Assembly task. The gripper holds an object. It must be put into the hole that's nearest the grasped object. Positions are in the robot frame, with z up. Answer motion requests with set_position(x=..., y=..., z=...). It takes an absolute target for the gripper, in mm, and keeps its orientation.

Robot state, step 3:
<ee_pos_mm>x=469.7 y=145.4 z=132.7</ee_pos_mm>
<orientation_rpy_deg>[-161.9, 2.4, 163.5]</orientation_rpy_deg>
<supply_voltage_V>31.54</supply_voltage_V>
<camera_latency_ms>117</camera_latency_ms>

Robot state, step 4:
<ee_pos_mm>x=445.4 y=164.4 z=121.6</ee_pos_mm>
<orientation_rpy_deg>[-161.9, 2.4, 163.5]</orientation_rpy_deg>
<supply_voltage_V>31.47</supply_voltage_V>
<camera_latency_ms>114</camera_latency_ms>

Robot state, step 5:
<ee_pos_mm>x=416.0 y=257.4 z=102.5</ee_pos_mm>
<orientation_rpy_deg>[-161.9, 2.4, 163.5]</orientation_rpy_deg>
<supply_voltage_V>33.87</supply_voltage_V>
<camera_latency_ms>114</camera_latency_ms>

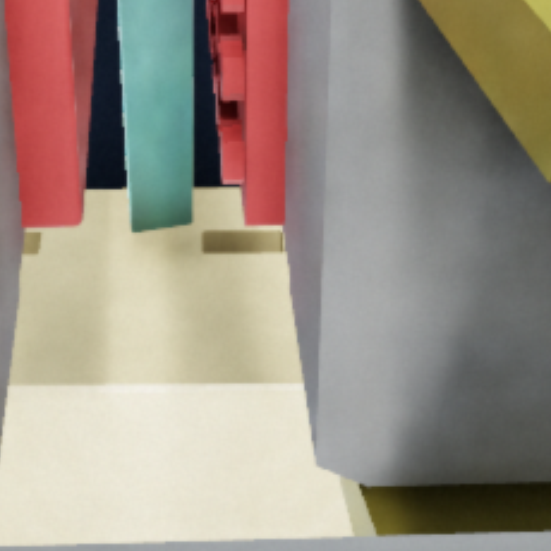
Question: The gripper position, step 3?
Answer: x=469.7 y=145.4 z=132.7
